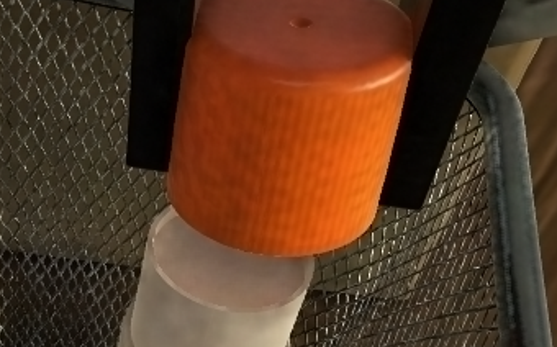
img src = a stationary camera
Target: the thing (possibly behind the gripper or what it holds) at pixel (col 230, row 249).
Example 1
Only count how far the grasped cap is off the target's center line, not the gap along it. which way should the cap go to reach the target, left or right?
left

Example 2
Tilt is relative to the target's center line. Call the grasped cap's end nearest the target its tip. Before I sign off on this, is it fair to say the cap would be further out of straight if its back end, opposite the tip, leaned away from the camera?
Yes

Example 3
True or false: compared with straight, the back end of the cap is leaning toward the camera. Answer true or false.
false

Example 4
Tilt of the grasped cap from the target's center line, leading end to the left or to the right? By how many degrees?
right, 5°

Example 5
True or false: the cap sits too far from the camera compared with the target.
True

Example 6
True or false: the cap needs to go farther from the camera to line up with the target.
False

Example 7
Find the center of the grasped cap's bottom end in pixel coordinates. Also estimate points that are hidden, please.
[269, 191]

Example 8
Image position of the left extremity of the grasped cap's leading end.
[169, 173]

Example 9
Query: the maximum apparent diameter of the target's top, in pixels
169 px

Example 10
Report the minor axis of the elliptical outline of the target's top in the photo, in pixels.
115 px

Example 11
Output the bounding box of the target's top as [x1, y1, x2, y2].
[146, 193, 314, 312]

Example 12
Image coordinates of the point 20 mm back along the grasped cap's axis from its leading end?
[294, 56]

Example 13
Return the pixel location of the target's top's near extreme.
[212, 308]

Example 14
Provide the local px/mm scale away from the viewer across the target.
4.8

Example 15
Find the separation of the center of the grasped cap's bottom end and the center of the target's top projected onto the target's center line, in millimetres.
11 mm
